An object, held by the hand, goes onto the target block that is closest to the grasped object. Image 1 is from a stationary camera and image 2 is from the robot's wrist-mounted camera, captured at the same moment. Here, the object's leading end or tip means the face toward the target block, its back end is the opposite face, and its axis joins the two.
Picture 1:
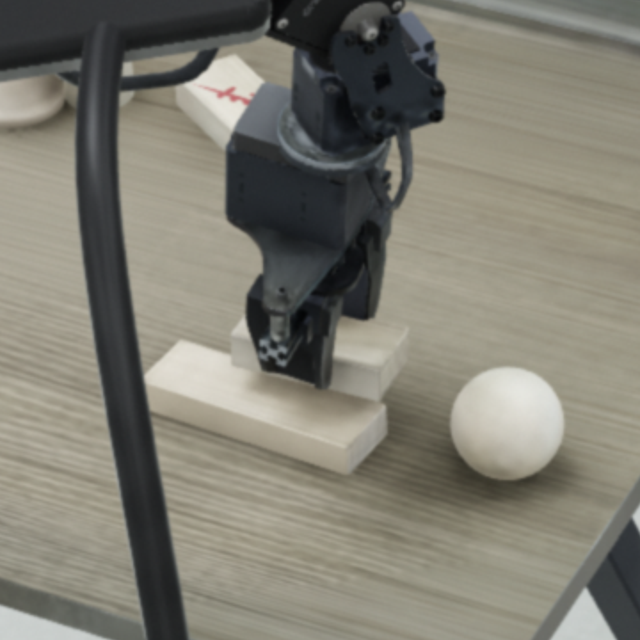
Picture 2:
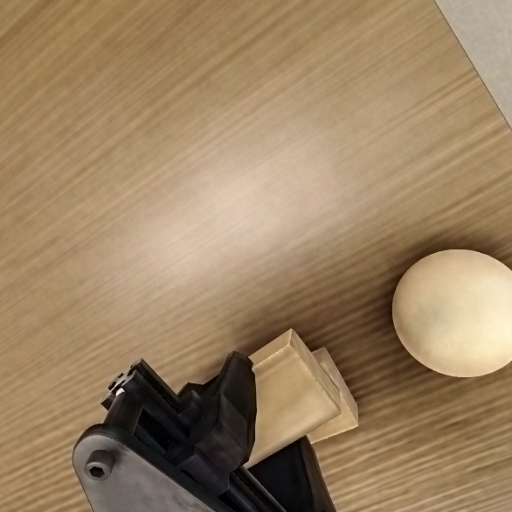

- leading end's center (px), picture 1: (319, 362)
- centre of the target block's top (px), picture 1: (262, 392)
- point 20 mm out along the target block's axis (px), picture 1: (259, 349)
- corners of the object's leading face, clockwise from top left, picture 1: (261, 323), (409, 358), (380, 402), (230, 366)
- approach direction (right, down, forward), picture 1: [0.07, 0.80, 0.59]
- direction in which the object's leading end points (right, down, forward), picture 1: [0.03, 0.80, 0.60]
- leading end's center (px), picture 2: (251, 400)
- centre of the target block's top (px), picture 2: (241, 434)
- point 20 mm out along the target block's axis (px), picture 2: (229, 469)
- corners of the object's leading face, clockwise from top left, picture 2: (168, 409), (292, 327), (341, 390), (214, 466)
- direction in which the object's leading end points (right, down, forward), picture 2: [0.15, -0.21, 0.97]
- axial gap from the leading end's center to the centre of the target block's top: 9 mm
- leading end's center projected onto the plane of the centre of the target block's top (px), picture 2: (255, 387)
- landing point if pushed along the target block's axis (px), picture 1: (320, 381)
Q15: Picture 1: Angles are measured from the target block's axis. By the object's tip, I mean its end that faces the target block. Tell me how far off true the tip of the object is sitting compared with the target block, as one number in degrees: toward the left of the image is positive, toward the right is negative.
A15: 2°
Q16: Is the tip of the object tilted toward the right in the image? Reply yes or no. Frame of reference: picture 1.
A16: no
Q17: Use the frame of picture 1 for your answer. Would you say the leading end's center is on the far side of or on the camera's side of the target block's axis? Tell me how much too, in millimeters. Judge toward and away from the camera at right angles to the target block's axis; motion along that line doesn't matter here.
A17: far side, 5 mm
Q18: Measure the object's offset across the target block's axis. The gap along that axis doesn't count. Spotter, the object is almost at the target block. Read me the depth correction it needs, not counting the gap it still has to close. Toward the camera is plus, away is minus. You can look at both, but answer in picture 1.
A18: +5 mm
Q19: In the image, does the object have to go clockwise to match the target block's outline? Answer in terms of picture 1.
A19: Yes.
